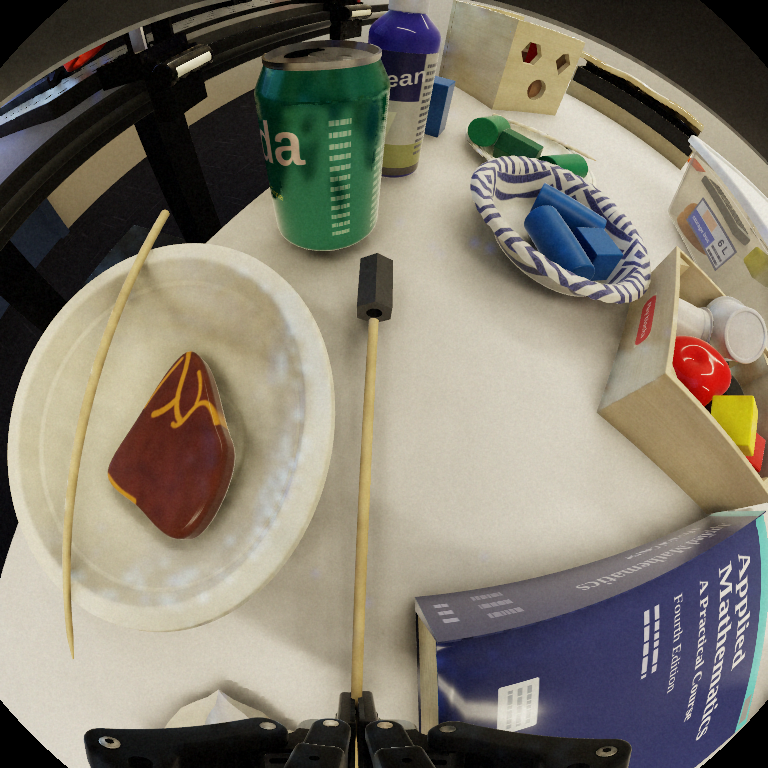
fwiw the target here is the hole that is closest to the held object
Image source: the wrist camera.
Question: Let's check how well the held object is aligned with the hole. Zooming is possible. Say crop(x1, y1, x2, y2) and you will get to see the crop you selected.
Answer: crop(300, 280, 400, 380)
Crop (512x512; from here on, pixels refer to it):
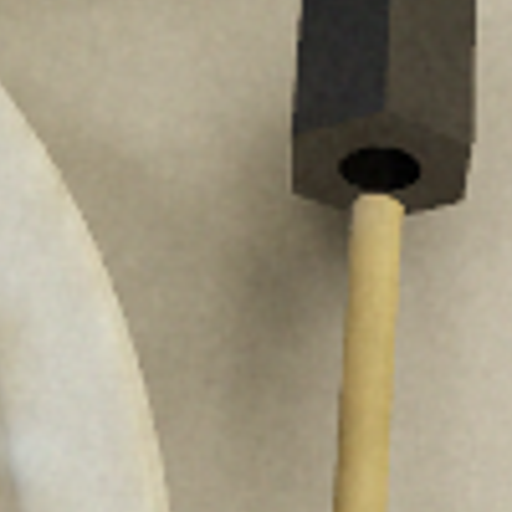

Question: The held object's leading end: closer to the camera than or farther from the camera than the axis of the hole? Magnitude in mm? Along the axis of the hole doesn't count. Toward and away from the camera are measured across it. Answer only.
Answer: closer, 3.5 mm

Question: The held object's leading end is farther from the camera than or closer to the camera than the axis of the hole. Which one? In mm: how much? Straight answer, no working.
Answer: closer, 3.5 mm

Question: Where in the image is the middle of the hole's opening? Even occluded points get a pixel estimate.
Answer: [380, 169]

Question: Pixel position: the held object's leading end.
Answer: [377, 204]

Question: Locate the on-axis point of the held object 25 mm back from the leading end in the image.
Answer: [362, 456]

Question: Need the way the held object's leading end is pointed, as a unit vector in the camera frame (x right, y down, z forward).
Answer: [0.04, -0.93, 0.37]

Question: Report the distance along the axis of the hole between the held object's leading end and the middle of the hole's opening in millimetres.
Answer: 6.2 mm

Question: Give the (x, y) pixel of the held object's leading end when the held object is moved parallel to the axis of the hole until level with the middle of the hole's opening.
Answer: [379, 148]

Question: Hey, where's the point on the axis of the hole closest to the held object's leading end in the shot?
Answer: [378, 225]

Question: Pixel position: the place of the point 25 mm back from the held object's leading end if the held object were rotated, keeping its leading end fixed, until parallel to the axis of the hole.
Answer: [368, 456]
